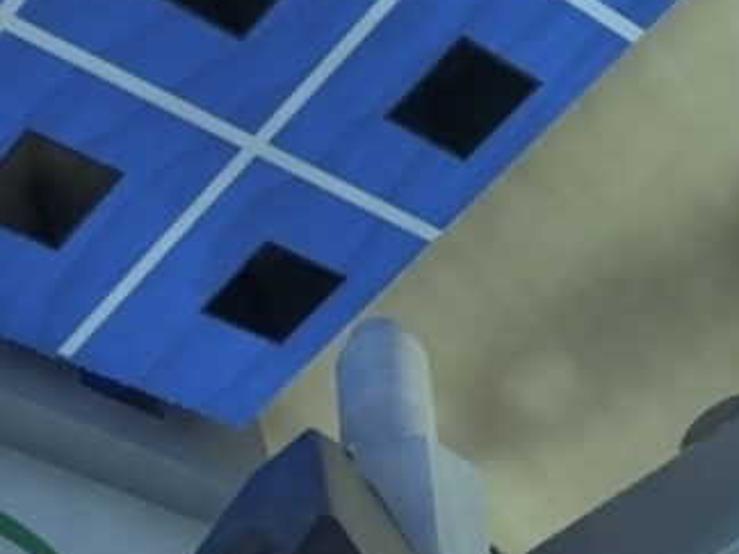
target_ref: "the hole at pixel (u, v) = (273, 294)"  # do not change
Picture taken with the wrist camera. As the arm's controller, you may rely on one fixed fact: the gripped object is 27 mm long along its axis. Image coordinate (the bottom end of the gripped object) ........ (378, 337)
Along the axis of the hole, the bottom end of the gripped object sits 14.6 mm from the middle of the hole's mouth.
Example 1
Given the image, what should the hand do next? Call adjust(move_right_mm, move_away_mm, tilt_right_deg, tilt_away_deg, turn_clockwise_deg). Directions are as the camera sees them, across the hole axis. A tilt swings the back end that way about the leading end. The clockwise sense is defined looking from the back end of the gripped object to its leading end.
adjust(-6.3, 7.8, 10, 9, 0)
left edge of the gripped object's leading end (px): (343, 345)
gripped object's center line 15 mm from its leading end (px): (392, 489)
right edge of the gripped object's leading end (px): (415, 329)
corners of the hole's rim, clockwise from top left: (267, 243), (343, 279), (279, 342), (204, 309)
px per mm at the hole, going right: 12.8
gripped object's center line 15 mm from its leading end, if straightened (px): (436, 500)
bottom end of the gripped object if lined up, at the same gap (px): (317, 432)
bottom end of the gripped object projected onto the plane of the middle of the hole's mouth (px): (329, 199)
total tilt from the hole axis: 13 deg
